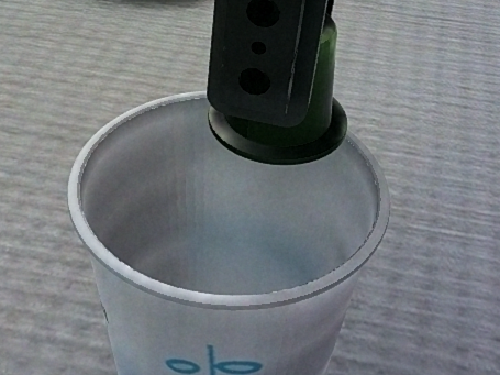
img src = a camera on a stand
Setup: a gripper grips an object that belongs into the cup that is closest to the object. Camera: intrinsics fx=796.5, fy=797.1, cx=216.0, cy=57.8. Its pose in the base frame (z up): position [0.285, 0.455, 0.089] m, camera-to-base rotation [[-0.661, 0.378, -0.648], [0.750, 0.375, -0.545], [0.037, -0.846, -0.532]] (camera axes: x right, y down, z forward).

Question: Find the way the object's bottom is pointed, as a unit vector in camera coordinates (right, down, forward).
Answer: [-0.03, 0.85, 0.53]
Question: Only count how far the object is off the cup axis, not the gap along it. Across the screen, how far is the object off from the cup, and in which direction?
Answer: 11 mm to the right
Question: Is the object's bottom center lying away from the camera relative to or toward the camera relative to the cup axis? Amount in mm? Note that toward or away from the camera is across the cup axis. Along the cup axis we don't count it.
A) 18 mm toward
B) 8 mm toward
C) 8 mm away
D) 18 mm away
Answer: D
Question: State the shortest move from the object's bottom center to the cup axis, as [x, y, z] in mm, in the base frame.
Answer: [21.1, 2.4, 0.0]
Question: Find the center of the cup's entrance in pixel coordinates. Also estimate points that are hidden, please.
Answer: [228, 178]
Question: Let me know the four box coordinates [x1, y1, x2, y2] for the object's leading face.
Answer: [207, 82, 346, 166]
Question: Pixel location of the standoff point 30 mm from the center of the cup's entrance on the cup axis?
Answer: [234, 69]
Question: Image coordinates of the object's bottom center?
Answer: [277, 121]
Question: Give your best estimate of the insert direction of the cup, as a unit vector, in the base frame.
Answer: [0.00, 0.00, -1.00]
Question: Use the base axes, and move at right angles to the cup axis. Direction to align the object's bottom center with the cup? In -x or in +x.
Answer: +x
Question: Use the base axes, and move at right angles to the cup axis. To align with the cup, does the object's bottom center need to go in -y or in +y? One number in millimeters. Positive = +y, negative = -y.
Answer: +2
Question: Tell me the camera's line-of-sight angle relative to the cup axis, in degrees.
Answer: 49°
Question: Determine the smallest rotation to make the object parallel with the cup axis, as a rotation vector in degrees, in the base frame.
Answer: [0, 0, 0]
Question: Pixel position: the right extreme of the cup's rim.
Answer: [377, 191]
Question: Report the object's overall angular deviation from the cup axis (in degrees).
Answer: 0°
